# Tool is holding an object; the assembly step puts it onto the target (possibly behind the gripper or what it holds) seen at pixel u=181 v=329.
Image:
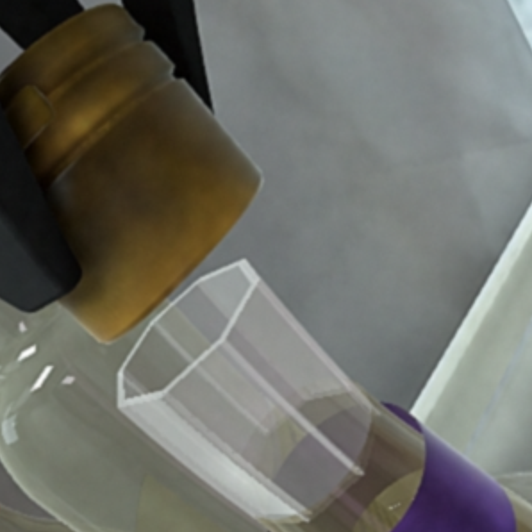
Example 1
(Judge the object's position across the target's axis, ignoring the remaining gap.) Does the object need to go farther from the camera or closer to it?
Closer to the camera, by 4.3 mm.
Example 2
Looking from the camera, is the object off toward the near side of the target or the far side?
Far side
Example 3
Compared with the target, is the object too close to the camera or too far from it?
Too far
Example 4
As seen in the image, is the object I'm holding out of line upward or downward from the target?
upward
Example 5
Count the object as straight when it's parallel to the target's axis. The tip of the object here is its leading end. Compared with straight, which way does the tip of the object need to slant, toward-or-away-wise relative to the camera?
Away from the camera
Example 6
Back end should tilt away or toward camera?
toward
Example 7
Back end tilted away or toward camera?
away
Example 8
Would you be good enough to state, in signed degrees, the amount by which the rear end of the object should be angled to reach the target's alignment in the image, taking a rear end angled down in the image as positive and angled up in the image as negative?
-4°
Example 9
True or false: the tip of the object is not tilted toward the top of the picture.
False
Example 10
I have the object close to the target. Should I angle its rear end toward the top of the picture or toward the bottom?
Top
